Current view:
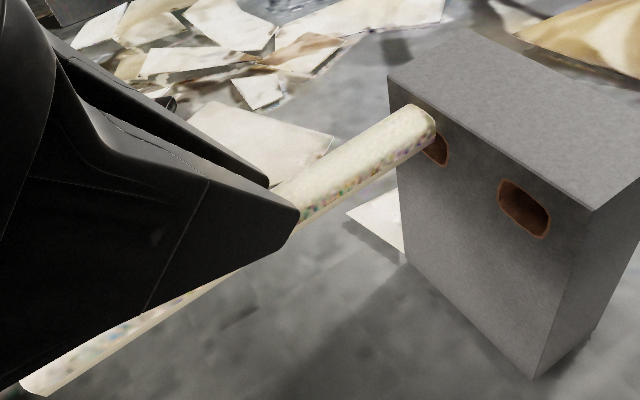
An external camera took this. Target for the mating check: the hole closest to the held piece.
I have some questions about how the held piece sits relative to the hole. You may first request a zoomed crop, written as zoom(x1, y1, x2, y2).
zoom(250, 30, 460, 240)
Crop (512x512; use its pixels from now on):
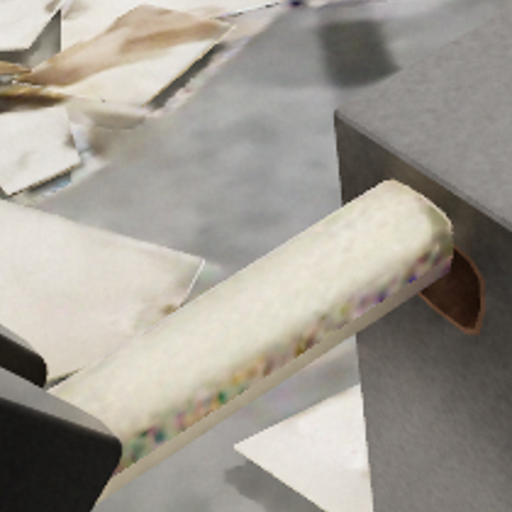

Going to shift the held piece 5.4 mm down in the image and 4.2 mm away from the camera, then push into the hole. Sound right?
Yes. It's already straight, so go ahead.
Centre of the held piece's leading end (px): x=426, y=220
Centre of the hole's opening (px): x=436, y=271
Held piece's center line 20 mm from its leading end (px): x=280, y=313
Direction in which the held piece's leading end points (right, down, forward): [0.81, -0.53, 0.25]

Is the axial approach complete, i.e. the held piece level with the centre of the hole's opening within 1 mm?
Yes
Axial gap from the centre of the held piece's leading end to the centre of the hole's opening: 0.1 mm
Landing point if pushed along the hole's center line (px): x=426, y=219
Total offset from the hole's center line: 6.9 mm
